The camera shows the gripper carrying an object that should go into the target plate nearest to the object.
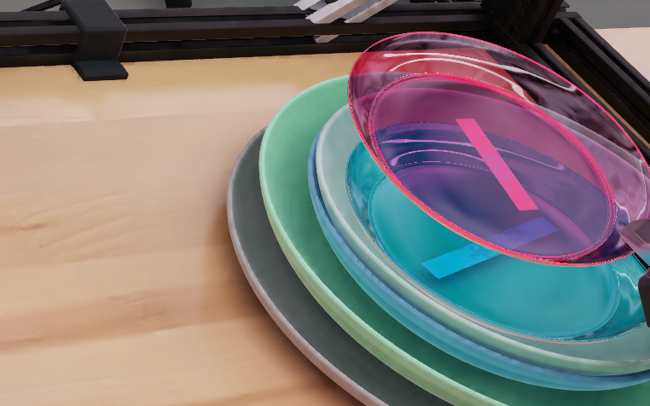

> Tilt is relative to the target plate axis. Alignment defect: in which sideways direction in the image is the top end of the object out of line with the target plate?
Right

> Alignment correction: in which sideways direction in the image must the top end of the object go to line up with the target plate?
Left

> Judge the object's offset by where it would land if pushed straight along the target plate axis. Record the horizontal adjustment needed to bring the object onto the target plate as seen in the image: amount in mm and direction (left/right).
22.0 mm right

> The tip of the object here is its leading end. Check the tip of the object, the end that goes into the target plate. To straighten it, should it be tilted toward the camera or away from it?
Toward the camera

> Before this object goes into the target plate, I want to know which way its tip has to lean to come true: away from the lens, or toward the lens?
Toward the lens

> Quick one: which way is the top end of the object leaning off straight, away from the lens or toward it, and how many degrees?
Toward the lens, 4°

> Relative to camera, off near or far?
Far

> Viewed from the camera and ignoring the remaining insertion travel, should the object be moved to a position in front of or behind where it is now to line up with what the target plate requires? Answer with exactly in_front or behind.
in_front
